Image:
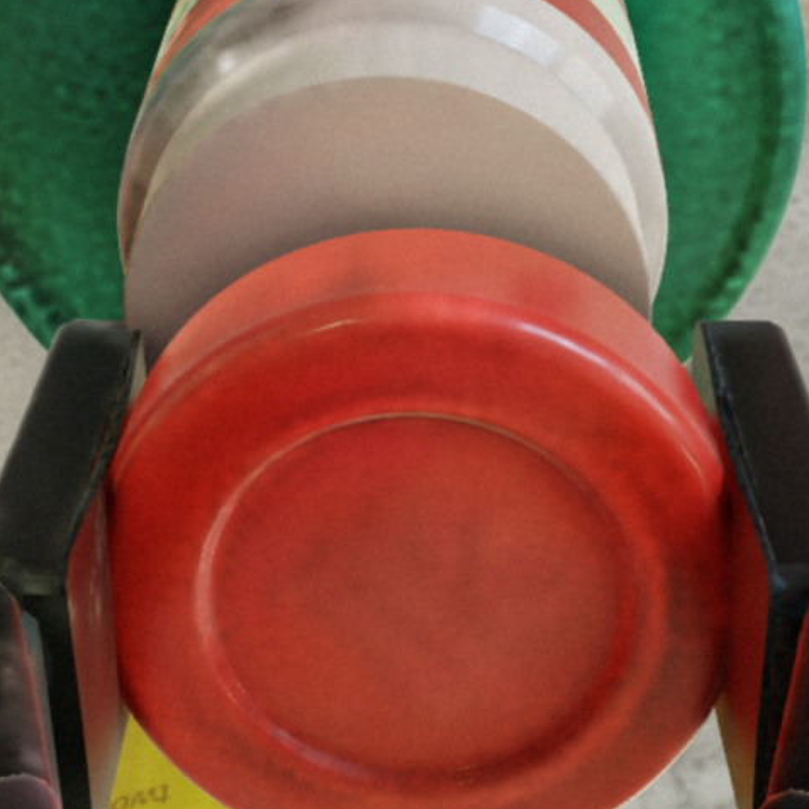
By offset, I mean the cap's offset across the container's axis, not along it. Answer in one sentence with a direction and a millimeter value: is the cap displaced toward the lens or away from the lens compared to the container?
It is displaced 10.2 mm away from the lens.

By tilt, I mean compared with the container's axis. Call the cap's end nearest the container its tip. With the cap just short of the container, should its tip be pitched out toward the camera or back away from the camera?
Out toward the camera

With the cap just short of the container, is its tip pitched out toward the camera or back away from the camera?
Back away from the camera

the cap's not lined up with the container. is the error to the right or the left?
to the right

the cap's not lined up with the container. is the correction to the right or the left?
to the left
